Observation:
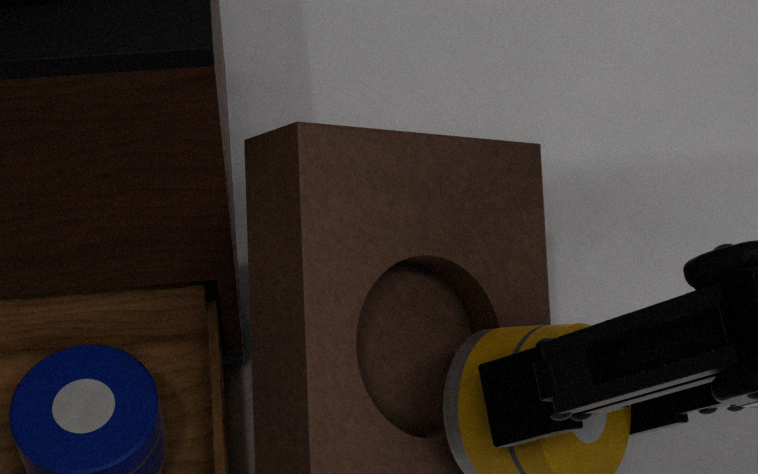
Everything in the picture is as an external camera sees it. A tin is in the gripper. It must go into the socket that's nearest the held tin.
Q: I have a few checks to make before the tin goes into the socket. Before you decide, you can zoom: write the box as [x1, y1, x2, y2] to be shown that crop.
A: [280, 110, 640, 470]
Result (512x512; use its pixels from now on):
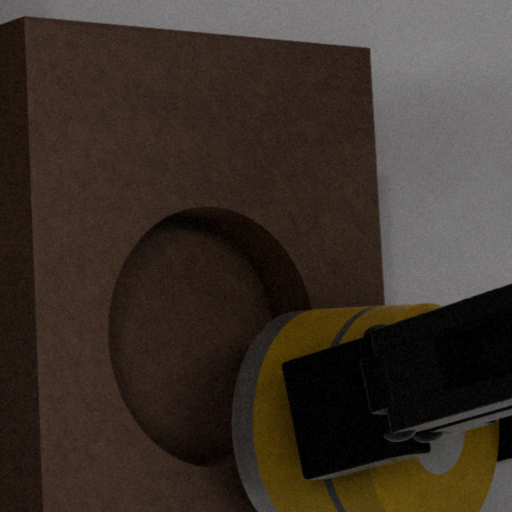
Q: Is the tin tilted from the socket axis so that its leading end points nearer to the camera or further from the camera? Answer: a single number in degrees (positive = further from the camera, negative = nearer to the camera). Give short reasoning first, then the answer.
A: Leading end at (301, 424)
10 mm back along its center line: (350, 423)
If it were straight, that would be at (340, 422)
The difference has a component of 10.3 px further from the camera
At about 4.63 px/mm, that's 10.3 / 4.63 = 2.2 mm
Its rear end leans asin(2.2 / 10) = 13° that way, so its leading end points nearer to the camera
Answer: -13
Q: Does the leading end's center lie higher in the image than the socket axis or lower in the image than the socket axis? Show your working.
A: Leading end at (301, 424), socket at (215, 336)
Gap along the axis ≈ 8.3 mm
Pushed straight in, it lands at (270, 425)
Its miss has a component of 92.1 px toward the bottom of the picture
Scale that way ≈ 5.94 px/mm
Offset = 92.1 / 5.94 = 15.5 mm
Answer: lower
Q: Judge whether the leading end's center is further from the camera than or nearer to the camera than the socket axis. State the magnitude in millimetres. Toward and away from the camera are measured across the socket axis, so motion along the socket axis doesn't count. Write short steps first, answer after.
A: Leading end at (301, 424), socket at (215, 336)
Gap along the axis ≈ 8.3 mm
Pushed straight in, it lands at (270, 425)
Its miss has a component of 48.7 px further from the camera
Scale that way ≈ 4.64 px/mm
Offset = 48.7 / 4.64 = 10.5 mm
Answer: 10.5 mm further
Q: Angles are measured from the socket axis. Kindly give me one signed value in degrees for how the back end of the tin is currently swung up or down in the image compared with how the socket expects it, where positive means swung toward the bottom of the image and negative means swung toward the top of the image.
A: +2°
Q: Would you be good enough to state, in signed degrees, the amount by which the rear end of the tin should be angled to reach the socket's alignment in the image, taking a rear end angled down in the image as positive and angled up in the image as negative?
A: -2°
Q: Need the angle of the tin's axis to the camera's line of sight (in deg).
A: 53
